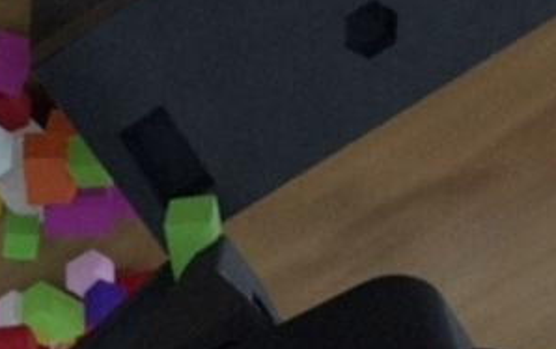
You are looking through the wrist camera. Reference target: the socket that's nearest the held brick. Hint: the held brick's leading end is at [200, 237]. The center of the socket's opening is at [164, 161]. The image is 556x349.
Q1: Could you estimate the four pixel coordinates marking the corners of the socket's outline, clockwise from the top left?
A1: [111, 137], [162, 104], [216, 184], [167, 215]
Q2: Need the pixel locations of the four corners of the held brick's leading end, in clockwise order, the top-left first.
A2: [170, 200], [215, 194], [229, 273], [185, 278]
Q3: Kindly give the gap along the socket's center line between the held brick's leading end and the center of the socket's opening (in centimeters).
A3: 1.35 cm
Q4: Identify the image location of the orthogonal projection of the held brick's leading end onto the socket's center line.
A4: [173, 191]
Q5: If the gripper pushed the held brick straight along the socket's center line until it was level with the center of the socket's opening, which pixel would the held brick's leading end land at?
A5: [189, 205]
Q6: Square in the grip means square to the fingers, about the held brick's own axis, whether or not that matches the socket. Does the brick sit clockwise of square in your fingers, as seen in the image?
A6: Yes
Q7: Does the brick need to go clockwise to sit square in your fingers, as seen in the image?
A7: No
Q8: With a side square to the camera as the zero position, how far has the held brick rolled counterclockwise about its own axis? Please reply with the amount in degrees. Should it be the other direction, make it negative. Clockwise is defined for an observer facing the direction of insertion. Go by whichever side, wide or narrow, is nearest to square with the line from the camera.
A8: 17
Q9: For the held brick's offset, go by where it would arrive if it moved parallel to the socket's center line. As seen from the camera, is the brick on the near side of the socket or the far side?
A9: far
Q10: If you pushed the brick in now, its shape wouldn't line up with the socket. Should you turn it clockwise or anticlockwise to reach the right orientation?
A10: Turn it anticlockwise.
